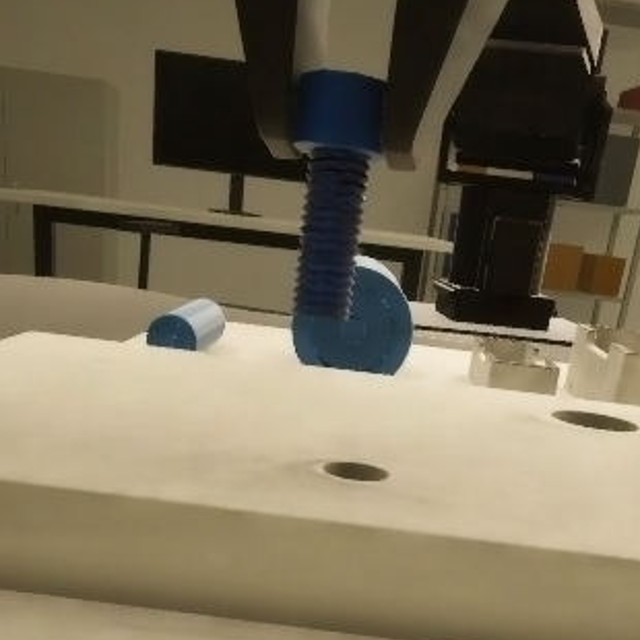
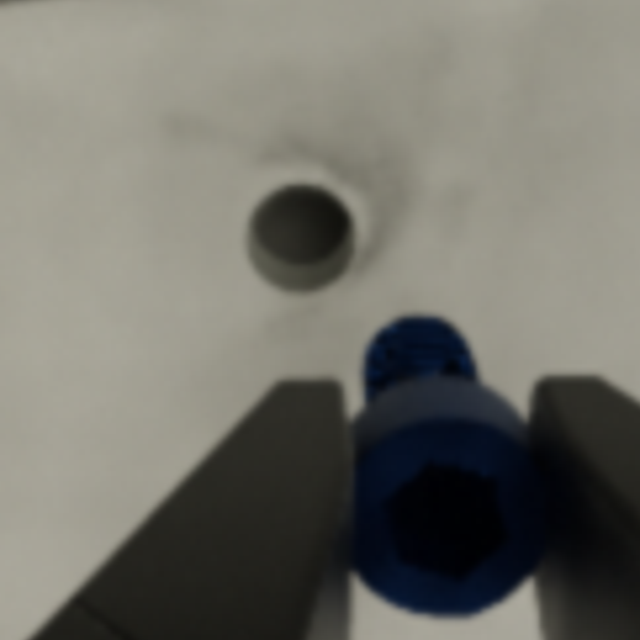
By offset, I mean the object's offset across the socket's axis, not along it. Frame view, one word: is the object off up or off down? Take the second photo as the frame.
down
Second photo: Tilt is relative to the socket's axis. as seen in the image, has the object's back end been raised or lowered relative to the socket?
it's been lowered.
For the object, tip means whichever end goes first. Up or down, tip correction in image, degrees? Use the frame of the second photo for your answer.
Down 6°
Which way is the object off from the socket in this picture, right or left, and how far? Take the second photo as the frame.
Right, 8.5 mm
